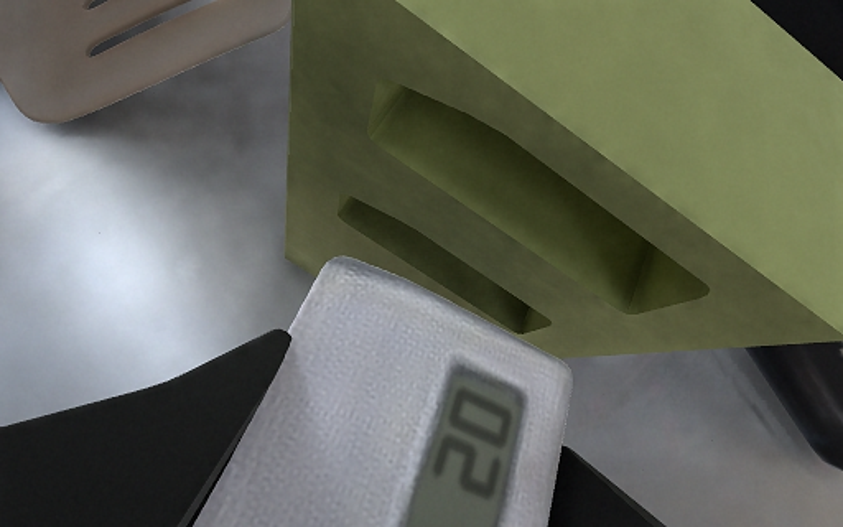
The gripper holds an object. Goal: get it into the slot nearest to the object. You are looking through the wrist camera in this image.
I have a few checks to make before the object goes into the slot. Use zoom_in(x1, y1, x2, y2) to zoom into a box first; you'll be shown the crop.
zoom_in(240, 37, 730, 527)
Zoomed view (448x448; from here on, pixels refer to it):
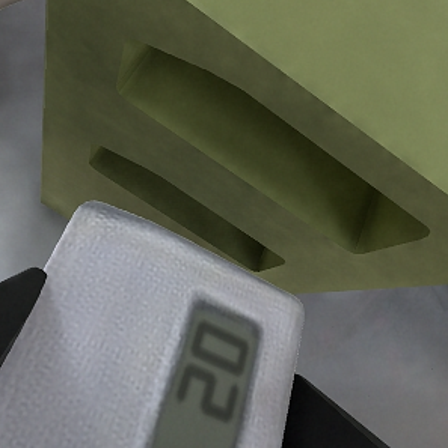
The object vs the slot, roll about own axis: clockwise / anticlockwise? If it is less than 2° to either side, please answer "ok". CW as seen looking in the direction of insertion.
ok
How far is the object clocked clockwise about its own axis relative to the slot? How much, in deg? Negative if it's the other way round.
1
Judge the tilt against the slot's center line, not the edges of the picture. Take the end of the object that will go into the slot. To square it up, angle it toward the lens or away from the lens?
Toward the lens
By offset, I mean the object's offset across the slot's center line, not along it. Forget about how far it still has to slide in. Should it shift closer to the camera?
No
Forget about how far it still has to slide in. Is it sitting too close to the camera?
Yes
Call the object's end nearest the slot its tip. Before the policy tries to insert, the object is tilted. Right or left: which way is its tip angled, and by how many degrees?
Left, 7 degrees
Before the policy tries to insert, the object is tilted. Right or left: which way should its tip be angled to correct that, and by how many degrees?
Right, 7 degrees
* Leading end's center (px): (193, 256)
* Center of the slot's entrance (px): (185, 211)
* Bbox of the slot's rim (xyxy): [89, 143, 282, 272]
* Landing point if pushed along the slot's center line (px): (215, 214)
